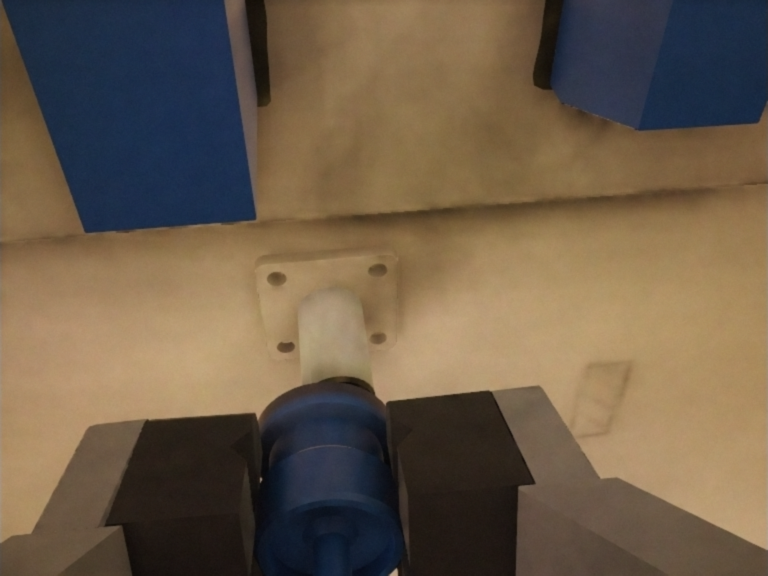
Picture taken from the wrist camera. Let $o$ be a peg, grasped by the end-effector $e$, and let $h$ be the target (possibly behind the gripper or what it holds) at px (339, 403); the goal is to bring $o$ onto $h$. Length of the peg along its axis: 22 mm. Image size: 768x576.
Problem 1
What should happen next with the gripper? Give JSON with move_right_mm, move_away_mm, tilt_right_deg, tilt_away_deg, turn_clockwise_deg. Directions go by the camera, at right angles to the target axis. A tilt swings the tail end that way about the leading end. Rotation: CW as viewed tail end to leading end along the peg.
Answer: {"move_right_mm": 1.9, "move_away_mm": 4.0, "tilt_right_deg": 1, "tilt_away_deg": 13, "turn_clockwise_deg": 0}
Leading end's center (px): (325, 433)
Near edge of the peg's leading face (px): (319, 378)
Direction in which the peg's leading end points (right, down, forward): [-0.10, -0.51, 0.85]
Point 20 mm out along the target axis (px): (356, 572)
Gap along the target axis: 6.7 mm
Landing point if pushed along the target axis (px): (321, 383)
